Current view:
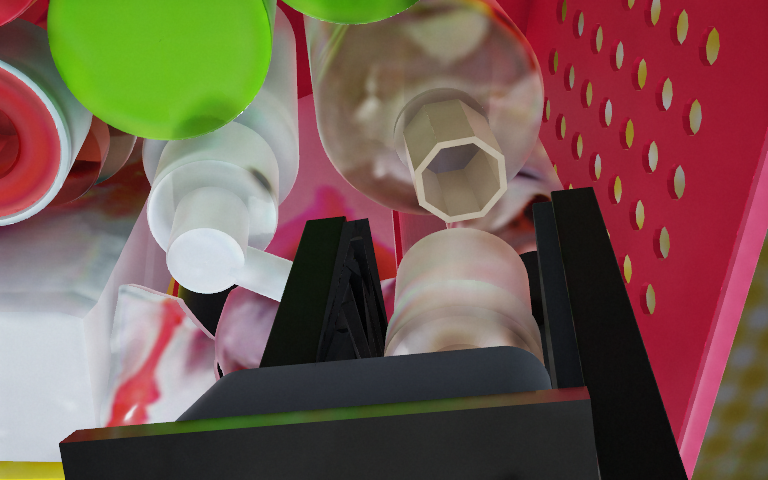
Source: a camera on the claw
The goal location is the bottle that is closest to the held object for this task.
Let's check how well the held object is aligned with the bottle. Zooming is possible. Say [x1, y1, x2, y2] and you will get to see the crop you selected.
[300, 40, 670, 410]
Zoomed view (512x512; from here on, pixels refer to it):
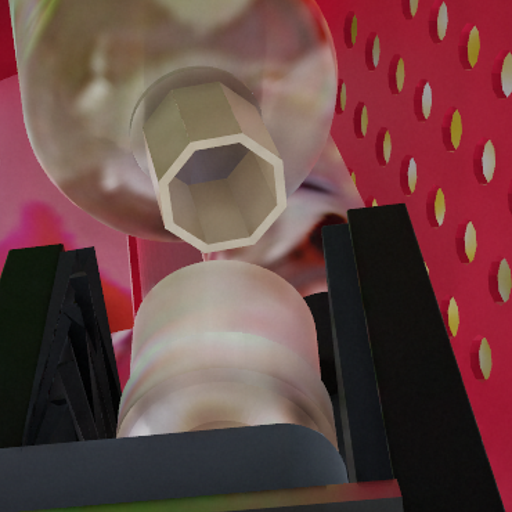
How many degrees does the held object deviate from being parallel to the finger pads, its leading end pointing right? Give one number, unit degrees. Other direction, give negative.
1
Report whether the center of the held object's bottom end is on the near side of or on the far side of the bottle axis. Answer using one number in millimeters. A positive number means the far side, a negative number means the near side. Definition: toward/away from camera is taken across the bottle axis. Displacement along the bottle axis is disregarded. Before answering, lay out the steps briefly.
Leading end at [224, 340], bottle at [223, 195]
Gap along the axis ≈ 31.9 mm
Pushed straight on, it lands at [188, 227]
Its miss has a component of 18.7 px to the far side
Scale that way ≈ 5.89 px/mm
Offset = 18.7 / 5.89 = 3.2 mm
So: 3.2
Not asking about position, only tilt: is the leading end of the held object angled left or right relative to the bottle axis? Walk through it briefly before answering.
Leading end at [224, 340]
10 mm back along its center line: [222, 384]
If it were straight, that would be at [237, 383]
The difference has a component of 14.7 px left
At about 8.2 px/mm, that's 14.7 / 8.2 = 1.8 mm
Its rear end leans asin(1.8 / 10) = 10° that way, so its leading end points right
So: right
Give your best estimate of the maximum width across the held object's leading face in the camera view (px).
184
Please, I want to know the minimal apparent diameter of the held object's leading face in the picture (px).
154
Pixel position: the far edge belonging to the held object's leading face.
[249, 412]
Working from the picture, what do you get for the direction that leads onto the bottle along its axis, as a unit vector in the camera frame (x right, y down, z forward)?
[-0.09, -0.49, 0.87]
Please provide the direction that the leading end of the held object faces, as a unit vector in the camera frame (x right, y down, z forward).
[0.10, -0.49, 0.86]
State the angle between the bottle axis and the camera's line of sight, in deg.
28
